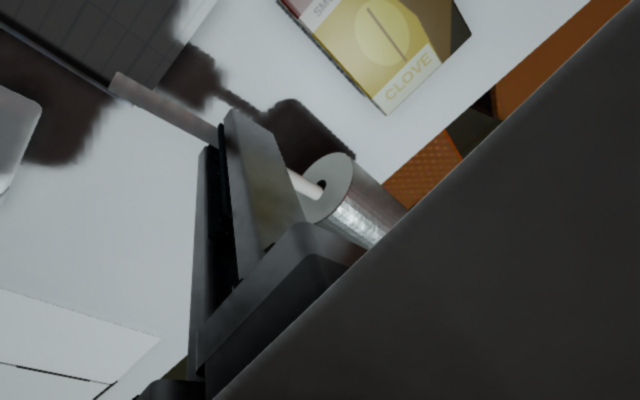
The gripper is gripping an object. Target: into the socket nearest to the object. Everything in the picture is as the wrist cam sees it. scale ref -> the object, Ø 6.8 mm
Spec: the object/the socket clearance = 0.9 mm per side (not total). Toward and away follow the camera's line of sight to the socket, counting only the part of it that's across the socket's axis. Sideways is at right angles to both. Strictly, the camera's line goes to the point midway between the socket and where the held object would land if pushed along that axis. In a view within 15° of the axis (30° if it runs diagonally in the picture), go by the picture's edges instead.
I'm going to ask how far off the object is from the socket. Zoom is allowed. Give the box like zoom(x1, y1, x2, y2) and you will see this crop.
zoom(280, 150, 380, 250)
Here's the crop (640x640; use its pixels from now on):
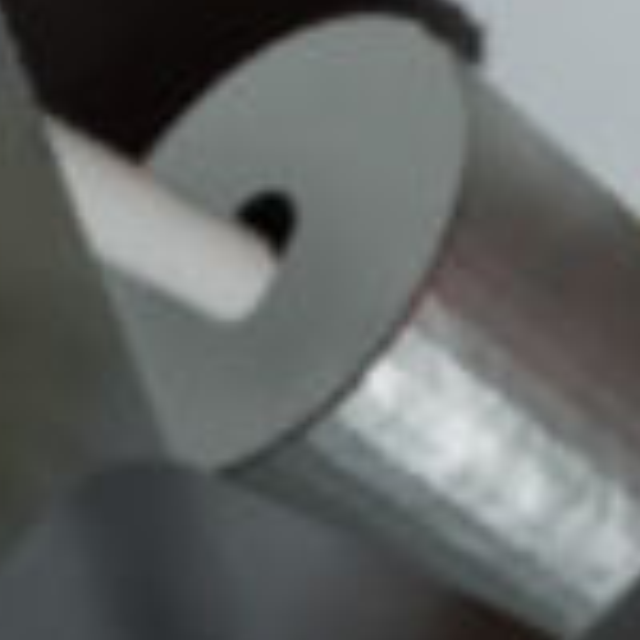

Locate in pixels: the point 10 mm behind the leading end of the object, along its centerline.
[138, 222]

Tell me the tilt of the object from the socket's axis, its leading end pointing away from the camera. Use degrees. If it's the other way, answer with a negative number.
-1

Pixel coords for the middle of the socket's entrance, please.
[253, 239]

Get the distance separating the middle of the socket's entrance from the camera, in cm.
16.4 cm

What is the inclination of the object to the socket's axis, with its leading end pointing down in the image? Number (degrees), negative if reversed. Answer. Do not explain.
-6

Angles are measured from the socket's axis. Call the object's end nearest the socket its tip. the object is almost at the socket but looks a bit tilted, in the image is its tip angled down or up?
its tip is angled up.

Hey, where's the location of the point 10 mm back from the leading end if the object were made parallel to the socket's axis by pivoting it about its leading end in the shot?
[148, 209]

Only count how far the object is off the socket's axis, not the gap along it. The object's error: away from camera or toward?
Toward the camera.

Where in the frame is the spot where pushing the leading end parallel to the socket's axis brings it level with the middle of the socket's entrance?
[290, 313]

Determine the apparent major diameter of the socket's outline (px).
113 px

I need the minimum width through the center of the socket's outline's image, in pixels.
62 px

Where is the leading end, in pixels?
[244, 280]

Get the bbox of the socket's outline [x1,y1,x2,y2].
[211, 190, 295, 288]

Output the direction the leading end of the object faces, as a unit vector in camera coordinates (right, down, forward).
[0.73, 0.39, 0.55]
